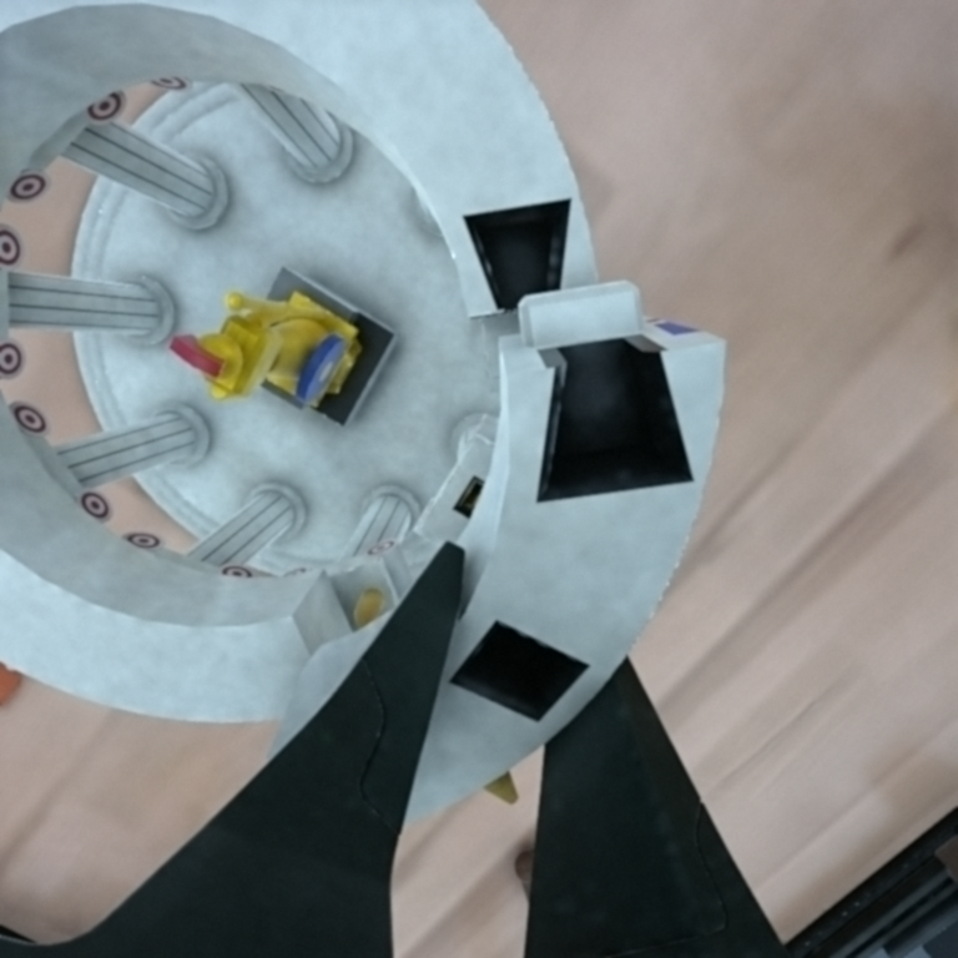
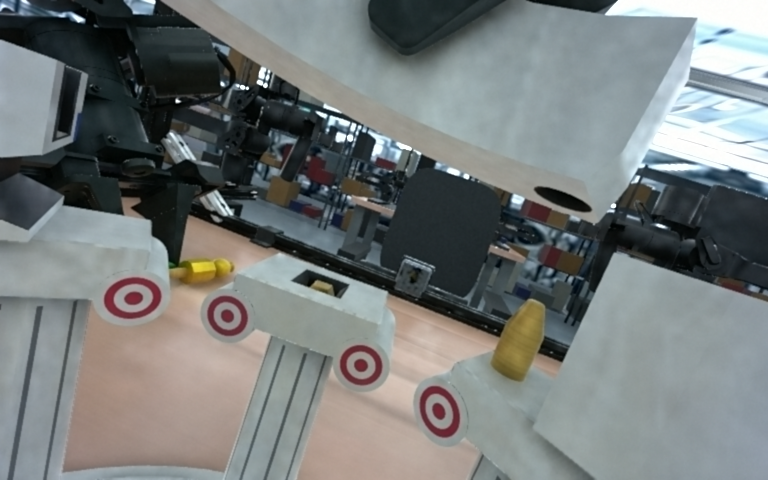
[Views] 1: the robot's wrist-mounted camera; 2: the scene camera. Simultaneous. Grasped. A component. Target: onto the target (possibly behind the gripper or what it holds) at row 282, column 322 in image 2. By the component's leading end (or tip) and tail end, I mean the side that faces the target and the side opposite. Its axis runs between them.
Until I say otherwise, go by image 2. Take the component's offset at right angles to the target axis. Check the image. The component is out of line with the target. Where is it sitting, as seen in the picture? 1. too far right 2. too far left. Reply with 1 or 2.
2
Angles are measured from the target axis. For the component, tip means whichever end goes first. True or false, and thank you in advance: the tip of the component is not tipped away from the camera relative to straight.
True
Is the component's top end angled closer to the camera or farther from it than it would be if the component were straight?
It's angled farther from the camera.
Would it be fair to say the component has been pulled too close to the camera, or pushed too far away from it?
pulled
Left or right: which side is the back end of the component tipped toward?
Right
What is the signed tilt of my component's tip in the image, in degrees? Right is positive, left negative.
-8.9°
